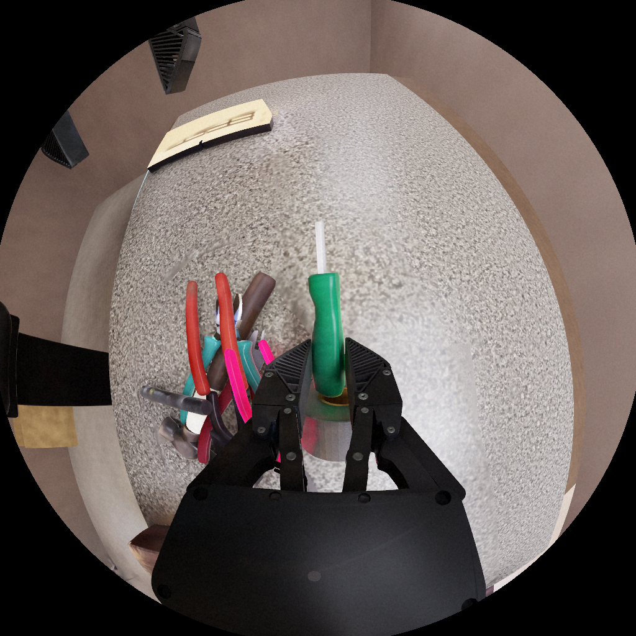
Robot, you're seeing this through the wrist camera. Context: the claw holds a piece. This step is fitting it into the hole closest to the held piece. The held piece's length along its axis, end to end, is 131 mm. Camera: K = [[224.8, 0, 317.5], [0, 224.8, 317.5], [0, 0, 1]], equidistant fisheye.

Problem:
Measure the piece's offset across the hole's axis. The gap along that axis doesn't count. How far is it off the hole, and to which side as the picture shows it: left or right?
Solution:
6.5 mm to the left
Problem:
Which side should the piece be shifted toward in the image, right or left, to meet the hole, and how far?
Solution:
Right, 6.5 mm
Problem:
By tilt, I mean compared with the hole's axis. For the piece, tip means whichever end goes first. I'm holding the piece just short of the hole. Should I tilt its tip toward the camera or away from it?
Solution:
Toward the camera.
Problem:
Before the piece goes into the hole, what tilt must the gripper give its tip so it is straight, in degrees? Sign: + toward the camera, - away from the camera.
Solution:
+4°
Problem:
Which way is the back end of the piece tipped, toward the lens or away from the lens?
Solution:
Toward the lens
